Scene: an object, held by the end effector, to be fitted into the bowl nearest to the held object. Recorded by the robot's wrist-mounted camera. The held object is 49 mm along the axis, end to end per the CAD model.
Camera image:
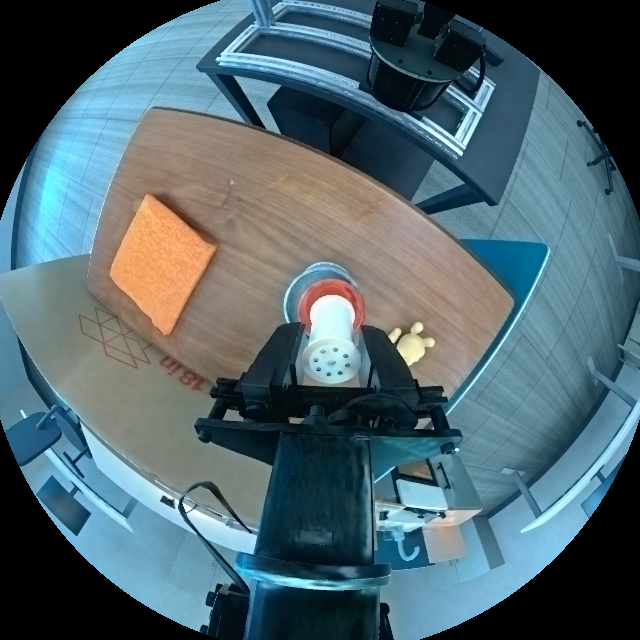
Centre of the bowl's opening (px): (331, 313)
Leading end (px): (332, 315)
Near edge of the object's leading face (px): (331, 294)
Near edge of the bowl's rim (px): (330, 282)
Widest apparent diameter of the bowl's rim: 62 px
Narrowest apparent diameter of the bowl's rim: 59 px
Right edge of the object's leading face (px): (354, 314)
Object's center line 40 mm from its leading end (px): (331, 351)
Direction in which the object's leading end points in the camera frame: [0.05, -0.48, 0.87]
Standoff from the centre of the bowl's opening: 5.4 mm
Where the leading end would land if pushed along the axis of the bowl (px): (332, 312)
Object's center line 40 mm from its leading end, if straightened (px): (333, 338)

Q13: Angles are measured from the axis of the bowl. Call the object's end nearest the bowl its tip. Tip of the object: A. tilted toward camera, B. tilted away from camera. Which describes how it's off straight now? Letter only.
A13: A

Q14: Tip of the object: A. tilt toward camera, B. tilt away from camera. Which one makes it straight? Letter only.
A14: B

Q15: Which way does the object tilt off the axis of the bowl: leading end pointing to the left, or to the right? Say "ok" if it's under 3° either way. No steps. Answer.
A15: ok
